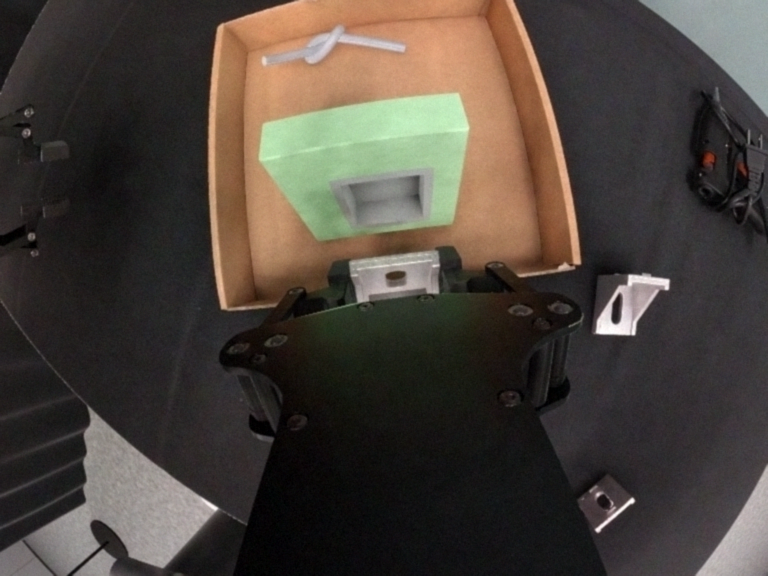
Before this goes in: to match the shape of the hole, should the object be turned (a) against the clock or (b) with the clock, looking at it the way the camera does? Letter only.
a

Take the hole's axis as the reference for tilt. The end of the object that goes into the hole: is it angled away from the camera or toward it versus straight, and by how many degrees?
Away from the camera, 2°

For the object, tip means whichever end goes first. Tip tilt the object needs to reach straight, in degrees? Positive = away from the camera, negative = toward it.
-2°

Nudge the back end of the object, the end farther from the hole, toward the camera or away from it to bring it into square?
Away from it
